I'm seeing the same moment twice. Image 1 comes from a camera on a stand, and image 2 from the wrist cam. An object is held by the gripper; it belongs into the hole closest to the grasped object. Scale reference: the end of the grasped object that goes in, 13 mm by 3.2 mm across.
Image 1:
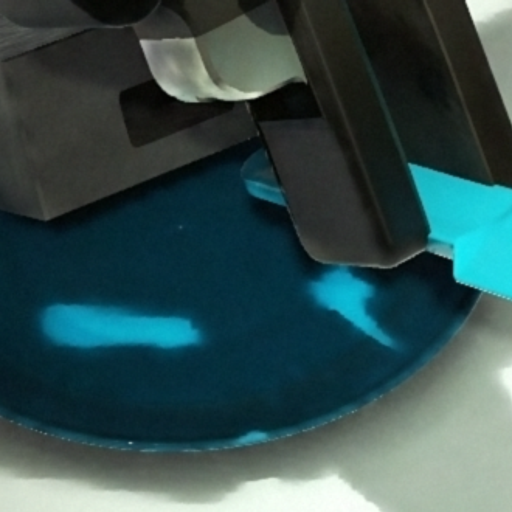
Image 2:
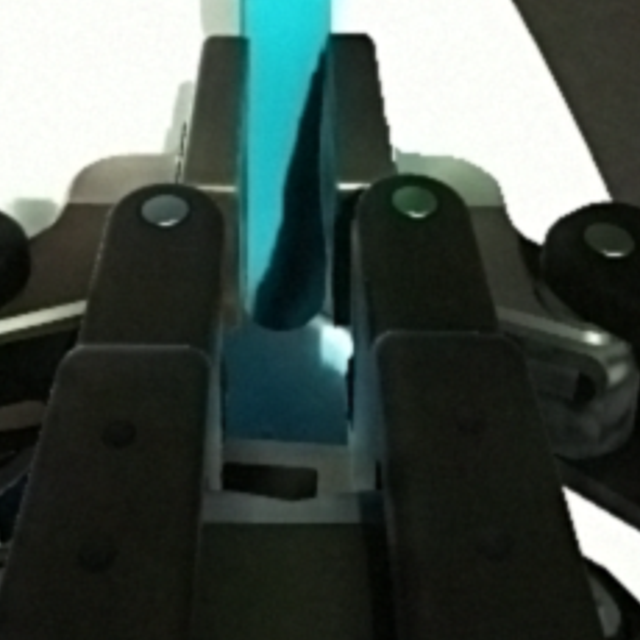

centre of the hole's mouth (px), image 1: [177, 101]
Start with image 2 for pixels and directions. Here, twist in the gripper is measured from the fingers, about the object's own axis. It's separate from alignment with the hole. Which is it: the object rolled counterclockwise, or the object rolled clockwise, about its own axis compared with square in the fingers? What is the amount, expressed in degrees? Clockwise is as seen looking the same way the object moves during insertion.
6.3° counterclockwise
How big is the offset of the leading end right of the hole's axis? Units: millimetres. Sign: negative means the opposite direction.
4
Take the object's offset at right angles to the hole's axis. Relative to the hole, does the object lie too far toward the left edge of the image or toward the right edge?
It lies too far toward the right edge.
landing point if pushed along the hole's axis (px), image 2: [283, 463]
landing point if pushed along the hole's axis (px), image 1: [166, 140]
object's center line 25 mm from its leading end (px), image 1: [362, 187]
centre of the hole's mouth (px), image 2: [258, 486]
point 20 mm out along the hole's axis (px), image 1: [246, 112]
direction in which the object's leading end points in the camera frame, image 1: [-0.58, -0.20, 0.79]
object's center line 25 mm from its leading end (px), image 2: [284, 180]
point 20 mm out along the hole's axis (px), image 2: [257, 385]
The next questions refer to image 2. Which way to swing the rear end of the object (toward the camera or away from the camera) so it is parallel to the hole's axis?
toward
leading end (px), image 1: [261, 157]
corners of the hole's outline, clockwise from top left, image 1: [116, 93], [221, 52], [236, 109], [131, 150]
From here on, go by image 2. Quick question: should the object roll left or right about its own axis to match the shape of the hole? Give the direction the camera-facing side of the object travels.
left
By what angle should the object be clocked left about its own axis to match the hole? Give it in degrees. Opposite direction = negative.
11.5
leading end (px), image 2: [283, 326]
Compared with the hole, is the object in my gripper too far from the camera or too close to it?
It's too far from the camera.
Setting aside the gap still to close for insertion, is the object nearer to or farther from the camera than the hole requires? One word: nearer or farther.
farther
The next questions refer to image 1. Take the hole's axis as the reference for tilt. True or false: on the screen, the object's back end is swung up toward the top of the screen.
False
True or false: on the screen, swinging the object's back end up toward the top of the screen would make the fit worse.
False
